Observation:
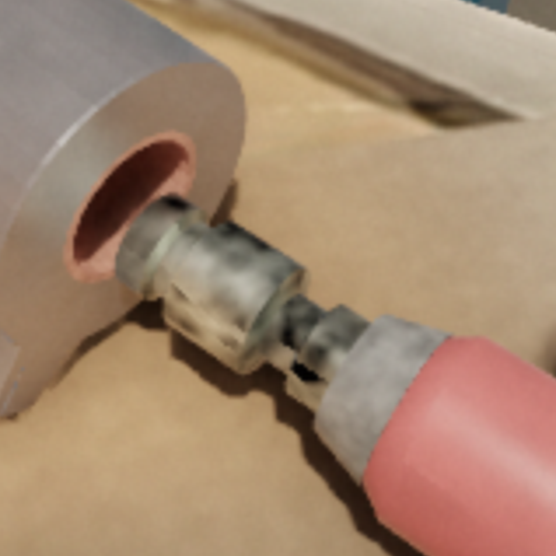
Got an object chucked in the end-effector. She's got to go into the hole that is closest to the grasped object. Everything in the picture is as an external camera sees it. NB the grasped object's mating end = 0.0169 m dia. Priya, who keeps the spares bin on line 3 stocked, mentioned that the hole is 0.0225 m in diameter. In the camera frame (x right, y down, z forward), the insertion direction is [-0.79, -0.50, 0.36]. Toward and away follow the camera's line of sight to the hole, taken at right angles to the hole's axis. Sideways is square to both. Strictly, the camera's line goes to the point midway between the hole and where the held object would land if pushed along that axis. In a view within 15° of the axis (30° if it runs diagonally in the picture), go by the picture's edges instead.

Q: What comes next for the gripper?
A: Swing the object's back end 3 deg down in the image, pivoting on its leading end. Move the object 2.1 mm up in the image and 4.3 mm closer to the camera. Then guide it straight in.
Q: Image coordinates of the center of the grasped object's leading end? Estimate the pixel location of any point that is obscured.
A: [144, 234]
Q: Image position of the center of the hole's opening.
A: [134, 207]
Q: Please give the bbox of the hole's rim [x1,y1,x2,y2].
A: [73, 140, 189, 273]
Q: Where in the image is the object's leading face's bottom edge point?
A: [114, 277]
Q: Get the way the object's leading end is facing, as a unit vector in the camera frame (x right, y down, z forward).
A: [-0.83, -0.46, 0.32]
